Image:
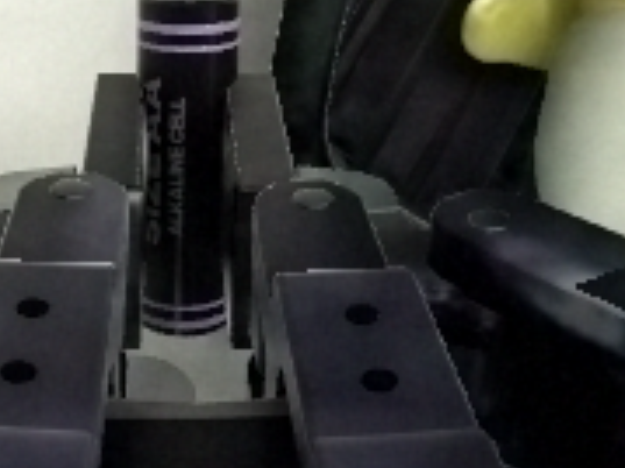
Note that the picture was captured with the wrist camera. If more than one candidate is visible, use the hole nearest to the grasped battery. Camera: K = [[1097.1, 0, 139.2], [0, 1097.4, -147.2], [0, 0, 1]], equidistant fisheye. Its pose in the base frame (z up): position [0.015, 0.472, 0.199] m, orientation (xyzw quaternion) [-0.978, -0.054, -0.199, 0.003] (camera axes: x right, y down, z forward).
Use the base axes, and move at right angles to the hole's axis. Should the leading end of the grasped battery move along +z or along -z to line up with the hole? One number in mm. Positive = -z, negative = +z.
-3
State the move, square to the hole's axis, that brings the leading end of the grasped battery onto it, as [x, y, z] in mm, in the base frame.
[-5.1, -0.7, 2.9]
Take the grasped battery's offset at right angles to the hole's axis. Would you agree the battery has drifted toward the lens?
No
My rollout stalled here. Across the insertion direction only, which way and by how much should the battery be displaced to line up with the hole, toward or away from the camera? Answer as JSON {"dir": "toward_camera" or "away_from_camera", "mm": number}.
{"dir": "toward_camera", "mm": 5}
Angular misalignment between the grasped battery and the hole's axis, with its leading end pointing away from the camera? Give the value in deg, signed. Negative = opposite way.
-7.8
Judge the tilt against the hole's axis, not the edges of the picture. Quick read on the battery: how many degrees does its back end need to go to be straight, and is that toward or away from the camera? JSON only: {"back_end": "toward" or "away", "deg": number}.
{"back_end": "toward", "deg": 7.8}
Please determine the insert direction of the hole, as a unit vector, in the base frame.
[0.00, -0.97, -0.24]
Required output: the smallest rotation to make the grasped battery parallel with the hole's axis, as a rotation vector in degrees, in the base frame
[13, 2, -7]
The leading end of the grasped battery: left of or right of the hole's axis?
Right
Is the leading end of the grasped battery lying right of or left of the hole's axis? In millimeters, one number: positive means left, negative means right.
-3
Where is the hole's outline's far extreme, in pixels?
(153, 357)
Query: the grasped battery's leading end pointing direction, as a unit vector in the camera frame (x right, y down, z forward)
[0.00, 1.00, 0.03]
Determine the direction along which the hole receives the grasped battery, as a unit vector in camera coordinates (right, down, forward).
[-0.19, 0.96, 0.19]
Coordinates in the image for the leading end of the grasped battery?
(183, 318)
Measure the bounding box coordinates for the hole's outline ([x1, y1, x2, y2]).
[95, 354, 195, 418]
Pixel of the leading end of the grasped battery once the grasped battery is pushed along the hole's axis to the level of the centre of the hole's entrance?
(169, 370)
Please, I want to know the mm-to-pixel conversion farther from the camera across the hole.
4.0
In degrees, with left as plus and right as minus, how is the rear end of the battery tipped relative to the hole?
+12.4°
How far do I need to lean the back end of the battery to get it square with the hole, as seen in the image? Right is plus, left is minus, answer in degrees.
12.4°
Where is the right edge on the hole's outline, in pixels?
(195, 397)
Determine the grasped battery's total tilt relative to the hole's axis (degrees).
14.6
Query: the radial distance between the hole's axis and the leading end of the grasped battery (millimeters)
6
